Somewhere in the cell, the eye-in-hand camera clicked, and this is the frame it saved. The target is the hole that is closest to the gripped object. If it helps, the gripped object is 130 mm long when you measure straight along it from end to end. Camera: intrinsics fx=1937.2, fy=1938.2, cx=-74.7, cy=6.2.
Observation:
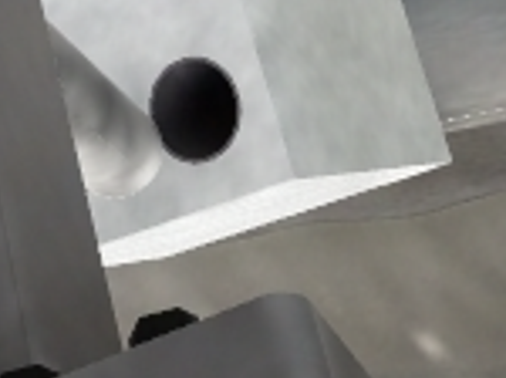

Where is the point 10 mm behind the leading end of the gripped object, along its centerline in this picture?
(85, 125)
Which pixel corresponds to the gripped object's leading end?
(124, 158)
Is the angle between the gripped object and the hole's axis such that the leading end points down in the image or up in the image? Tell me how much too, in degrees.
down, 22 deg
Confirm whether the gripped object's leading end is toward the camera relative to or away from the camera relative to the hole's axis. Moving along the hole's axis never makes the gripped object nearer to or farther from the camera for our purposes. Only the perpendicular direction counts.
toward
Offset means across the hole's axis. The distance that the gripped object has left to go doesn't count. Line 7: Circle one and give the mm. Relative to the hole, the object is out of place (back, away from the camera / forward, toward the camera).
Forward, toward the camera, 3.4 mm
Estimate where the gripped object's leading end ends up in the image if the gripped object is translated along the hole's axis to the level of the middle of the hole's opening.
(222, 149)
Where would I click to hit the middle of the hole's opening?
(194, 110)
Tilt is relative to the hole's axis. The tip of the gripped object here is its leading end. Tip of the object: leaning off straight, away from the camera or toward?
Away
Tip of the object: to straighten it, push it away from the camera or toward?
Toward
